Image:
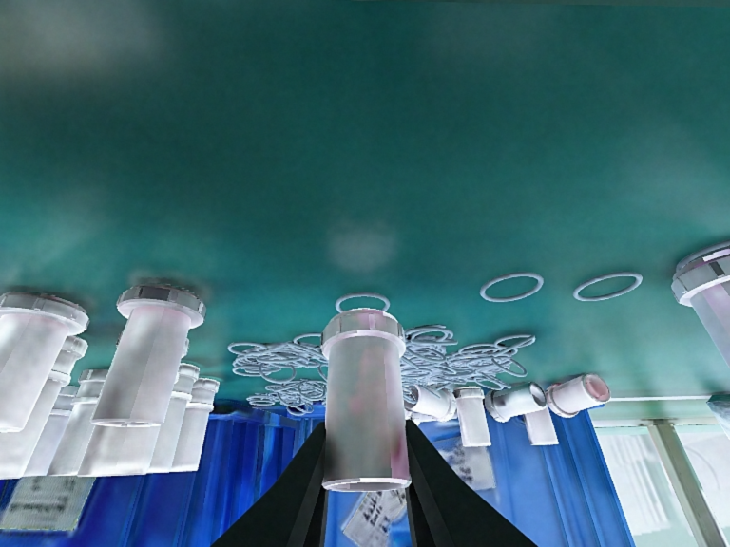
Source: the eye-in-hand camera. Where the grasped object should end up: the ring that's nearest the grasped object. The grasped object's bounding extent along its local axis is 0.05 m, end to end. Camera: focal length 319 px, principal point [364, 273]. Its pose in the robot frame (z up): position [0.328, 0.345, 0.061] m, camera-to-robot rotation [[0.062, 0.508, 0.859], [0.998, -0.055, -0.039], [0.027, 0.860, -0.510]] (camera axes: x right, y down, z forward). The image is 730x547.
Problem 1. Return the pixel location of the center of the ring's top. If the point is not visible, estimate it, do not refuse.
[362, 307]

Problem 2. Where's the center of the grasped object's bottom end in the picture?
[363, 326]

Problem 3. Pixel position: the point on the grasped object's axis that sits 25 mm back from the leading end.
[364, 393]

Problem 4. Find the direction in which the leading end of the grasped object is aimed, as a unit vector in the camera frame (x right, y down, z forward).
[-0.02, -0.77, 0.64]

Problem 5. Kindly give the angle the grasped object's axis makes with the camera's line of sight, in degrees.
60 degrees

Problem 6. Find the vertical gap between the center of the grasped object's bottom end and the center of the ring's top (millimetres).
15.1 mm

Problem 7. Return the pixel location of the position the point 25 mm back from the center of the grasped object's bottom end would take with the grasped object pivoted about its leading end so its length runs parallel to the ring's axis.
[365, 396]

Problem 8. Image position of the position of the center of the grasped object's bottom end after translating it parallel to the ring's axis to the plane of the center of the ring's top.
[362, 291]

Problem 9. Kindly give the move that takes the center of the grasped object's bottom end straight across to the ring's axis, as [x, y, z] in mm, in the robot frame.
[15.4, -1.0, 0.0]

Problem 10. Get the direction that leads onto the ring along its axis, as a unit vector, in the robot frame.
[0.00, 0.00, -1.00]

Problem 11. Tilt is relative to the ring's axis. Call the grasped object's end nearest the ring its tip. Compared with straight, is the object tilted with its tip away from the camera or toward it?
It's tilted with its tip away from the camera.

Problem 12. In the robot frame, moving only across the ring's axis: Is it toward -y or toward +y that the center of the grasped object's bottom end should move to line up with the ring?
-y

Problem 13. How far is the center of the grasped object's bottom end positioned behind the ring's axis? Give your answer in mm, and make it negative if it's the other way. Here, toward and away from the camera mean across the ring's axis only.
-15.4

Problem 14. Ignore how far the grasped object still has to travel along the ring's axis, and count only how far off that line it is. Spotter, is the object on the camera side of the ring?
Yes
